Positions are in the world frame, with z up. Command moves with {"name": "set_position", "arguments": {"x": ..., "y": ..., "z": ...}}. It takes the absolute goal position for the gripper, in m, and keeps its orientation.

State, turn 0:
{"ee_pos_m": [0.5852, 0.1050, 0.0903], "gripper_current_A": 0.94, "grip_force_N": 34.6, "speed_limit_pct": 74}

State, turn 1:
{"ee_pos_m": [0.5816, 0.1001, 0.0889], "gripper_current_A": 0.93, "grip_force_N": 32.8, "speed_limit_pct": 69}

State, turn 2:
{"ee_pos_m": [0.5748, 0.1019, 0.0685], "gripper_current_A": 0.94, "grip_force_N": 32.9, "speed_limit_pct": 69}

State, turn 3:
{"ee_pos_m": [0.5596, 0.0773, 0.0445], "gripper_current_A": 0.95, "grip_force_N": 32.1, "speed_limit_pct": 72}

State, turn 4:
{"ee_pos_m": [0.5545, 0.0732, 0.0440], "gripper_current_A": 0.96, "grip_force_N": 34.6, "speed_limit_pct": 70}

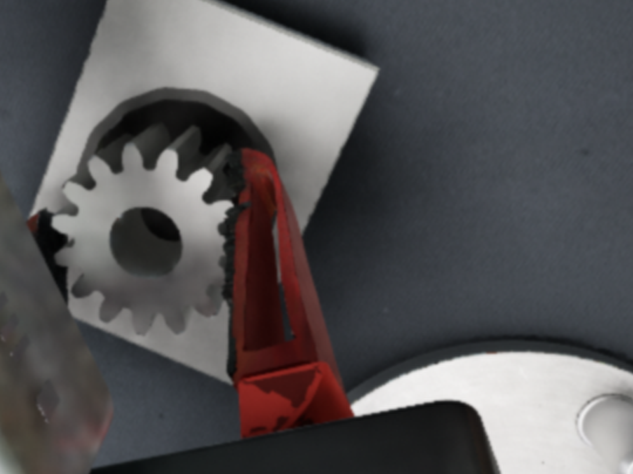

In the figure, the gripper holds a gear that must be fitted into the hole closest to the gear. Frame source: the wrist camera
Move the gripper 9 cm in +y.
{"name": "set_position", "arguments": {"x": 0.5545, "y": 0.1632, "z": 0.0440}}
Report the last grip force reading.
34.6 N
